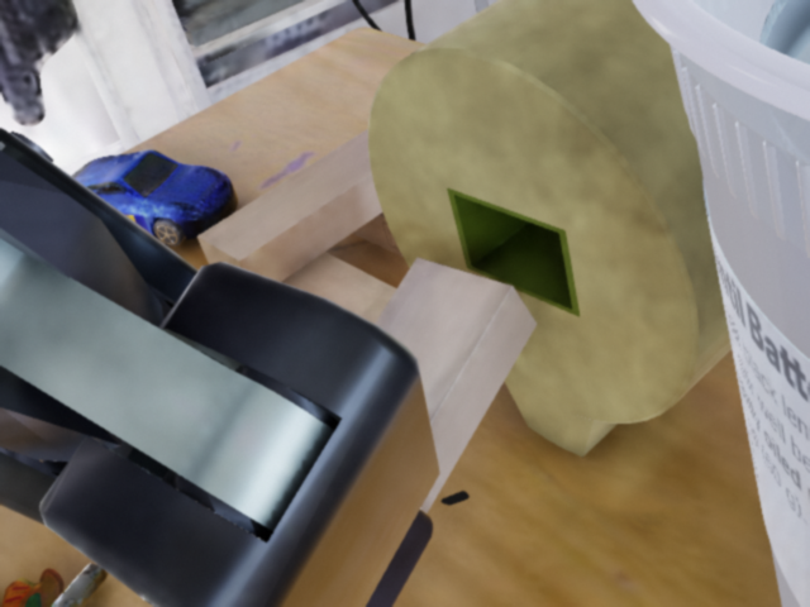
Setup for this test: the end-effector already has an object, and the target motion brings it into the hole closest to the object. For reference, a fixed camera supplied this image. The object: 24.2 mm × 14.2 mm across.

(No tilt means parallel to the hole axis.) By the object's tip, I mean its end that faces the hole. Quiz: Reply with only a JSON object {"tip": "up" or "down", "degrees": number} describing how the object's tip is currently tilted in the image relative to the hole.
{"tip": "up", "degrees": 19}

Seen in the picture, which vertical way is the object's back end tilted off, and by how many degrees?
Down, 19°

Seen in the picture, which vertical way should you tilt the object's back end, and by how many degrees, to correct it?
Up, 19°

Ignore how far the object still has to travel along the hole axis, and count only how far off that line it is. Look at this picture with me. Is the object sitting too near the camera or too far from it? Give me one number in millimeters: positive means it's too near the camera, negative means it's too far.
-2 mm

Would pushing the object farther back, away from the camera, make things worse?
Yes

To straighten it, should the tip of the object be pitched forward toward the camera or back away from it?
The tip should be pitched back away from the camera.

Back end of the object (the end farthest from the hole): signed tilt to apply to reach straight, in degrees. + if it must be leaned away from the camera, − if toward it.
-8°

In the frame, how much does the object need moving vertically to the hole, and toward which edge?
2 mm, toward the top edge

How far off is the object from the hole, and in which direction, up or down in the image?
2 mm down
